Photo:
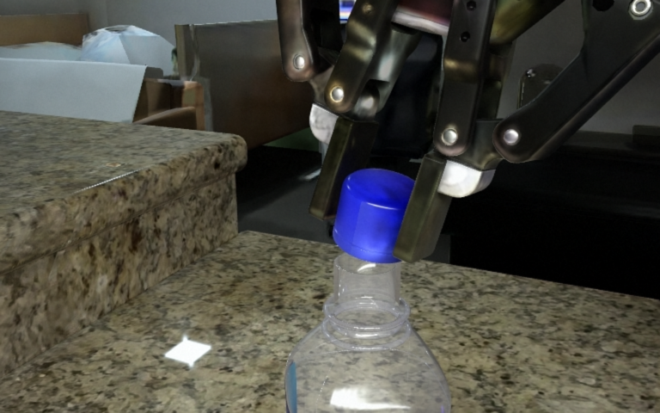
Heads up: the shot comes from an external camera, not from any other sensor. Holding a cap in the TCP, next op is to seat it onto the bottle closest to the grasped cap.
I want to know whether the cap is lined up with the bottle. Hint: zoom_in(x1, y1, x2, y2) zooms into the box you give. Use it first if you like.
zoom_in(290, 160, 450, 320)
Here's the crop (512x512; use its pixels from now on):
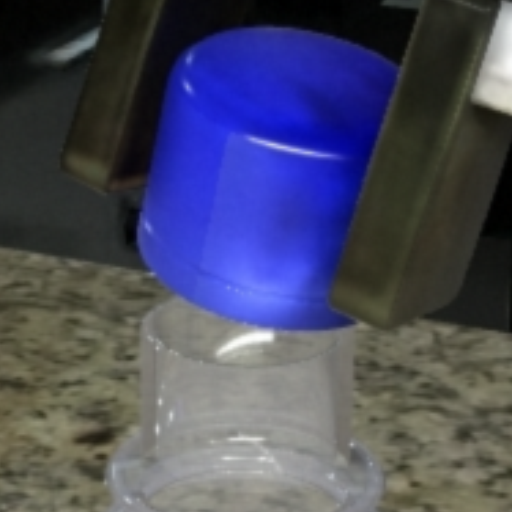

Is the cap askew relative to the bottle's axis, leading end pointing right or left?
Left

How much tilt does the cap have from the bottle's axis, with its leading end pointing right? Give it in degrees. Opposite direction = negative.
-9

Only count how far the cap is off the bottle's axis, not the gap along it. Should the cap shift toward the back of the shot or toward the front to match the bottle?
Toward the back

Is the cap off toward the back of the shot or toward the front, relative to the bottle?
Toward the front

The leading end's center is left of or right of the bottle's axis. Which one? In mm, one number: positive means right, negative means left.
2.2

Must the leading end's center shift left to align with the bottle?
Yes

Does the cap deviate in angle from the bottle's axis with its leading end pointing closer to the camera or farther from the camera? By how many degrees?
10° farther

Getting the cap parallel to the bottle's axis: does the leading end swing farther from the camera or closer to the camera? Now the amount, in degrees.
10° closer

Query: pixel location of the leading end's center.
[267, 256]

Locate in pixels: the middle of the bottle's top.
[247, 327]

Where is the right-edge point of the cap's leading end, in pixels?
[398, 278]

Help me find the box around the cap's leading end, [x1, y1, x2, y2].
[136, 188, 397, 333]

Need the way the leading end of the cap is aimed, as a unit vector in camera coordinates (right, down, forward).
[-0.15, 0.87, 0.48]

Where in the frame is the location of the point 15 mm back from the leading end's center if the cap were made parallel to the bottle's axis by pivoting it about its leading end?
[270, 132]

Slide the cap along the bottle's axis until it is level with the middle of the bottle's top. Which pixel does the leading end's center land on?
[266, 332]
